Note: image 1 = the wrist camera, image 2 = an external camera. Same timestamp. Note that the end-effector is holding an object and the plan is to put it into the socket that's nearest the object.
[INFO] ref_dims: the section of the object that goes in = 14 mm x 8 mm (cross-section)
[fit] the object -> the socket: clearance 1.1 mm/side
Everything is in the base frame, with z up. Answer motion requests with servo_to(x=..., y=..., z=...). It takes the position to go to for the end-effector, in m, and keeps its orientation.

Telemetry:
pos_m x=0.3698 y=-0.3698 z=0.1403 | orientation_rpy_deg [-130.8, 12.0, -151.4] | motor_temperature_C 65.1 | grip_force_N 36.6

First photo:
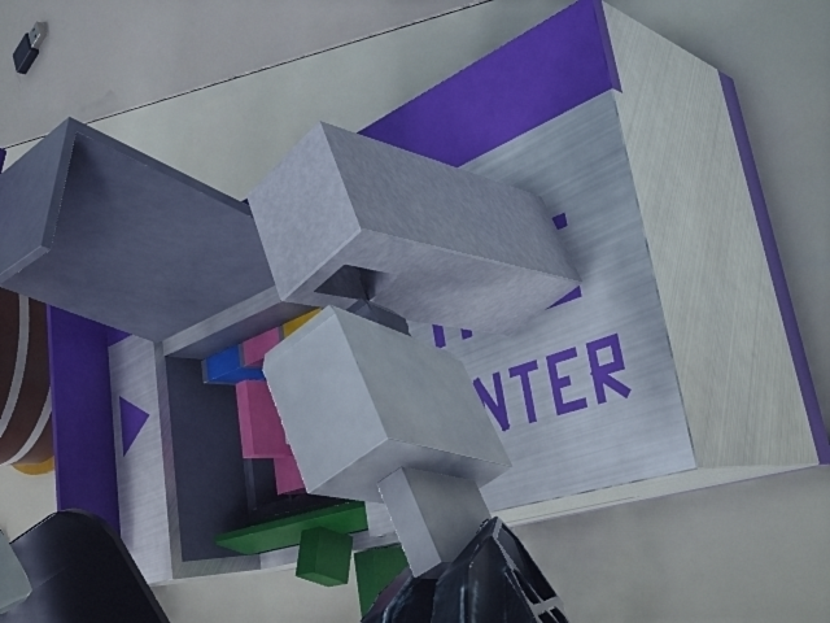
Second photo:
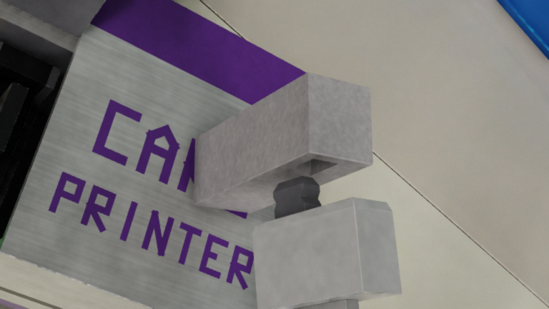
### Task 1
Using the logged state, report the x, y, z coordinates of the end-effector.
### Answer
x=0.3698 y=-0.3698 z=0.1403

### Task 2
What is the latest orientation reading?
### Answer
[-130.8, 12.0, -151.4]
